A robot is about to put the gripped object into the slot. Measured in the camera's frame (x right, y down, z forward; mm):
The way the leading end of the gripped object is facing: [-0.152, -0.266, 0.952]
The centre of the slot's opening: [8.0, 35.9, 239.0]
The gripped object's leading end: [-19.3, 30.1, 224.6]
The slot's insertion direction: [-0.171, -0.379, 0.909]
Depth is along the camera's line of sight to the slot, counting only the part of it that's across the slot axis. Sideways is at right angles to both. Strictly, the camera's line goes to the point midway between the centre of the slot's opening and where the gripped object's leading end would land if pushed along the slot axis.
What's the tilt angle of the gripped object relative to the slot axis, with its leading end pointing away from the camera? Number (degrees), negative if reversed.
7
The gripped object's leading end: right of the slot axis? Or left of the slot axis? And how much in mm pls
25.4 mm left
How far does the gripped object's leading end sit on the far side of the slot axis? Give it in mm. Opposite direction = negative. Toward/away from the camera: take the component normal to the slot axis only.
-17.5
